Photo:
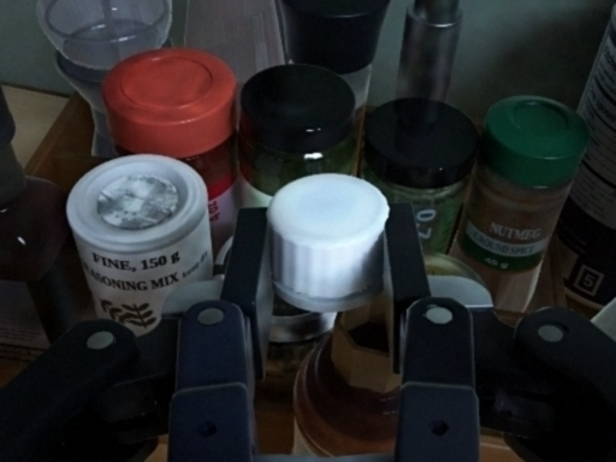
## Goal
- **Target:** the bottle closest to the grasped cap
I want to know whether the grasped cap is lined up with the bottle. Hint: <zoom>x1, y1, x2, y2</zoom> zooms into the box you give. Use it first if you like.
<zoom>180, 90, 500, 410</zoom>
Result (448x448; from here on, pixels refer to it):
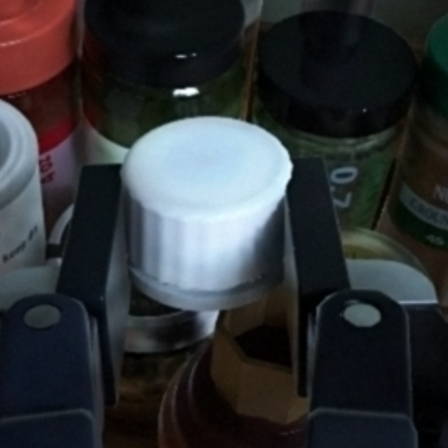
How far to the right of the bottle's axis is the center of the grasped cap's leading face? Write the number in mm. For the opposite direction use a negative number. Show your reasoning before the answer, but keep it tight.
Lower end at (207, 250), bottle at (281, 318)
Gap along the axis ≈ 16.5 mm
Pushed straight on, it lands at (203, 309)
Its miss has a component of 78.7 px left
Scale that way ≈ 5.44 px/mm
Offset = 78.7 / 5.44 = 14.5 mm
Final answer: -14.5
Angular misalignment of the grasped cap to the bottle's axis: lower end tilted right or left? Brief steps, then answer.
Lower end at (207, 250)
10 mm back along its center line: (206, 205)
If it were straight, that would be at (210, 211)
The difference has a component of 5.0 px left
At about 6.0 px/mm, that's 5.0 / 6.0 = 0.8 mm
Its tail end leans asin(0.8 / 10) = 5° that way, so its lower end points right
Final answer: Right
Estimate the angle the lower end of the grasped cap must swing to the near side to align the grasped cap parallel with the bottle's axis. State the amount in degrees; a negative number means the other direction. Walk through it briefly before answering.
If it were straight, the grasped cap would be seen about 41° from end-on
It's seen about 48° from end-on
Its tail end leans 48 - 41 = 7° to the far side, so its lower end points to the near side
Final answer: -7
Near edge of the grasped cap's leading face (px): (196, 312)
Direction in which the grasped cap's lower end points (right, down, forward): [0.04, 0.78, 0.62]
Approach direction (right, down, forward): [-0.03, 0.69, 0.72]
